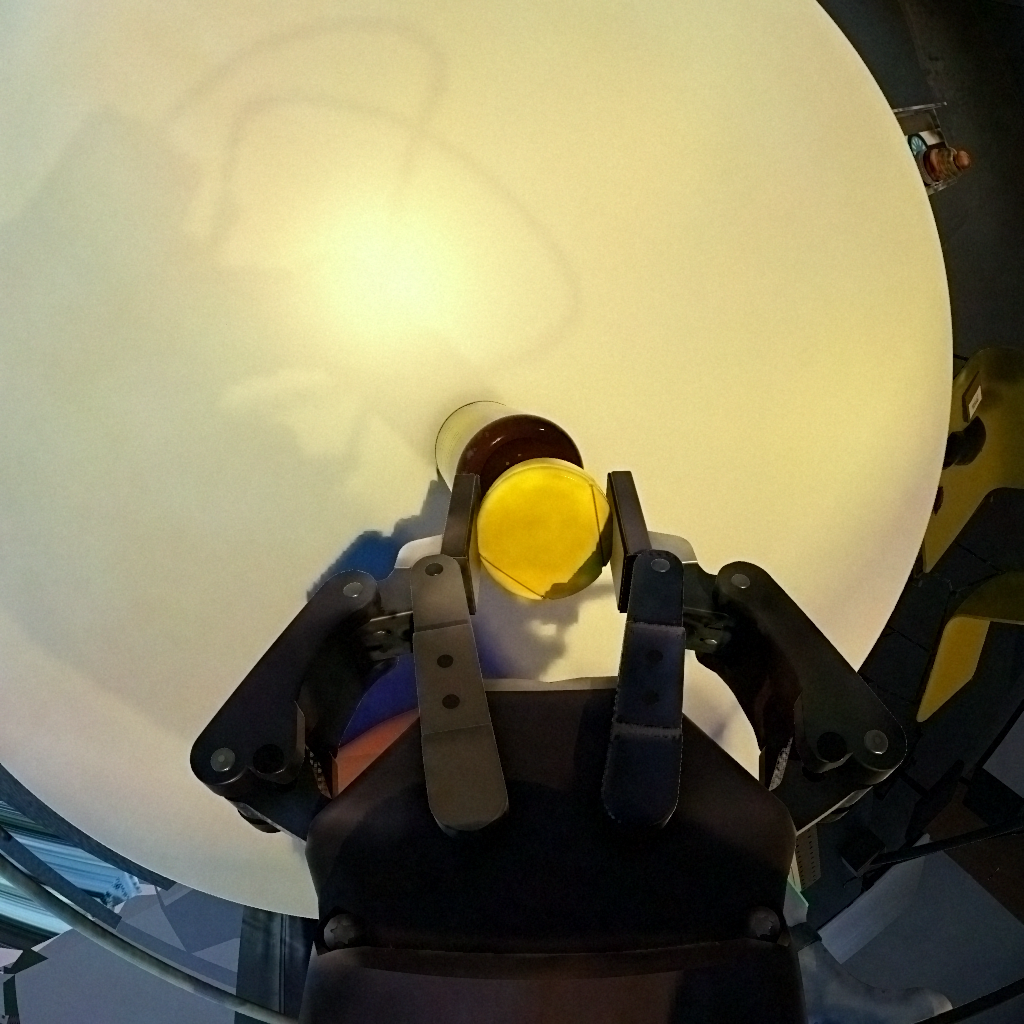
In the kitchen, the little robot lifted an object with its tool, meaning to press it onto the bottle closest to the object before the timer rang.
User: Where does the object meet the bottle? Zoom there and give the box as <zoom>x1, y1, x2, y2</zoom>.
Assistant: <zoom>460, 420, 660, 620</zoom>
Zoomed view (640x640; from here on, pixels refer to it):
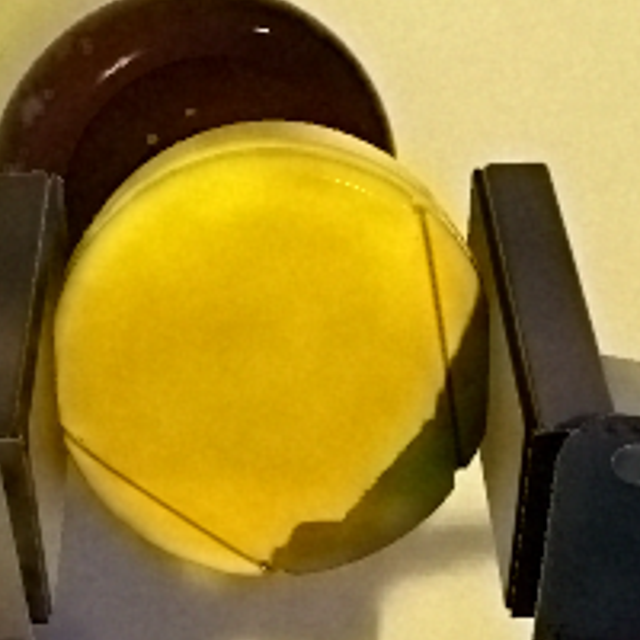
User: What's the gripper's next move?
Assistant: Tilt the object's tail end 17° to the right, pivoting on its leading end. Move the object 0.0021 m to the right and 0.0044 m toward the top of the picture. Then guide it straight on.
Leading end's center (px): (272,323)
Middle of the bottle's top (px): (262,250)
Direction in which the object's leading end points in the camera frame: [0.06, -0.28, 0.96]
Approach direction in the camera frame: [-0.24, -0.27, 0.93]
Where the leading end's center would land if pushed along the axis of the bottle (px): (242,294)
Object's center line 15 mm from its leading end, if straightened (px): (323,372)
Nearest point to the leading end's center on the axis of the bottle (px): (294,277)
